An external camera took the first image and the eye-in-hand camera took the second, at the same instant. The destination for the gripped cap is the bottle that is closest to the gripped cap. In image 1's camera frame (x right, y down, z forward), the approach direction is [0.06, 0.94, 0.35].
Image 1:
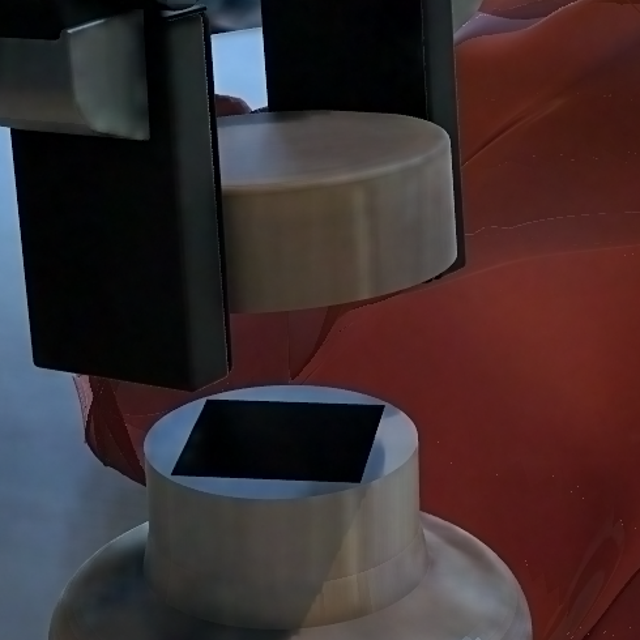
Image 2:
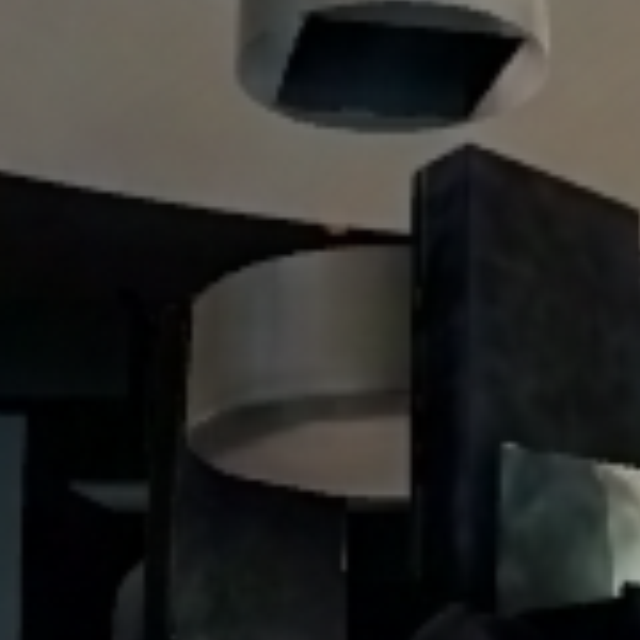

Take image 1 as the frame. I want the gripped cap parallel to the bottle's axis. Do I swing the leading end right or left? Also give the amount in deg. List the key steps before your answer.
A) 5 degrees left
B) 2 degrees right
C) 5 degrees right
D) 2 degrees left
Leading end at [272, 263]
10 mm back along its center line: [265, 172]
If it were straight, that would be at [268, 174]
The difference has a component of 3.1 px left
At about 9.49 px/mm, that's 3.1 / 9.49 = 0.3 mm
Its back end leans asin(0.3 / 10) = 2° that way, so its leading end points right
=> D

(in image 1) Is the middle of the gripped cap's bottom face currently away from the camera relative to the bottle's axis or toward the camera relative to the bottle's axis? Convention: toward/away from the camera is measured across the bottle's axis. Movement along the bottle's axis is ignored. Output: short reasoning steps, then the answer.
Image 1: leading end at [272, 263], bottle at [280, 439]
Image 2: leading end at [393, 326], bottle at [392, 73]
Let g be the gap along the axis, d the offset away from image 1's camera, and s the offset to the right in image 1
s ≈ -0.1 mm
In image 1 it looks 18.7 mm out along the axis: 0.91 g + 0.41 d = 18.7
In image 2 it looks 24.7 mm out along the axis: 0.91 g - 0.42 d + 0.02 s = 24.7
Solving: g = 23.8 mm, d = -7.2 mm
=> Toward

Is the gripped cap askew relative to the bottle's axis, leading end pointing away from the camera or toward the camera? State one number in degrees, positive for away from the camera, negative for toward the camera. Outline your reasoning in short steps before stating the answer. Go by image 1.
If it were straight, the gripped cap would be seen about 70° from end-on
It's seen about 76° from end-on
Its back end leans 76 - 70 = 6° away from the camera, so its leading end points toward the camera
=> -6
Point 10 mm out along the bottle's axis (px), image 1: [276, 357]
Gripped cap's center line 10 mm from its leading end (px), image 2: [391, 424]
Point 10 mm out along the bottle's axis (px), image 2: [394, 168]
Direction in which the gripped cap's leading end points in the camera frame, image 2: [0.02, -0.95, 0.31]
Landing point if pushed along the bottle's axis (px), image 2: [389, 103]
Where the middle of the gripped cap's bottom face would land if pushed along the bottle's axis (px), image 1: [281, 467]
